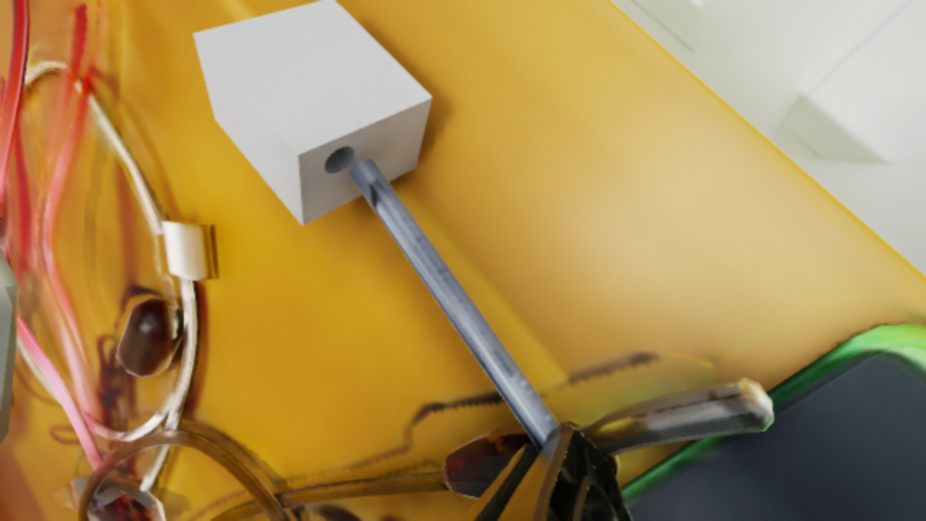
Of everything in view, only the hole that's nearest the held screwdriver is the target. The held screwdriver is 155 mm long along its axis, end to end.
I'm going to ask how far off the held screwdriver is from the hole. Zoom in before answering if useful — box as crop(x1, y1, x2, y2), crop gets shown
crop(290, 100, 440, 250)
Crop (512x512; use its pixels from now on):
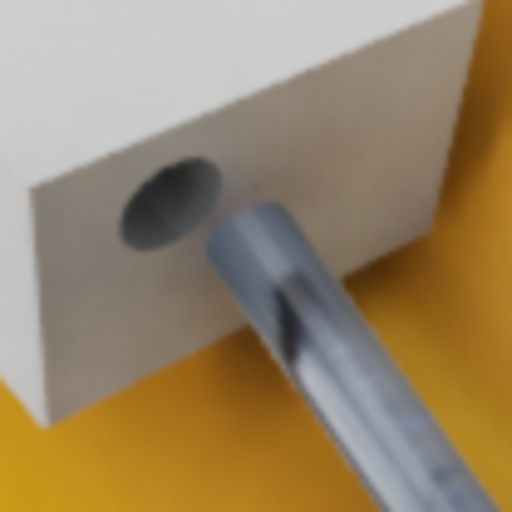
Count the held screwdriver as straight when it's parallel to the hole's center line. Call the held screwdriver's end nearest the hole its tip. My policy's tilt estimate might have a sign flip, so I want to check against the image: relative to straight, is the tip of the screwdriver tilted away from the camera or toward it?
The tip is tilted toward the camera.
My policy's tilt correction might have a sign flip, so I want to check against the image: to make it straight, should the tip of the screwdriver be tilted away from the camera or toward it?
The tip should be tilted away from the camera.
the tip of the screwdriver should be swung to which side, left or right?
left
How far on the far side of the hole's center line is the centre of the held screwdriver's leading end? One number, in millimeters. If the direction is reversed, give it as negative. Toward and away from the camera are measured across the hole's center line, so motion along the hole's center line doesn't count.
6
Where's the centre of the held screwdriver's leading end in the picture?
[247, 234]
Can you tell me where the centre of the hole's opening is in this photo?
[171, 205]
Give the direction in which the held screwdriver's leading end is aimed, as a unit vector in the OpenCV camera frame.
[-0.57, -0.79, 0.21]
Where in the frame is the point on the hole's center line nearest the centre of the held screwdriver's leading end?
[190, 226]
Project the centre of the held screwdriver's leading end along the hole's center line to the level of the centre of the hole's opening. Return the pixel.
[229, 213]
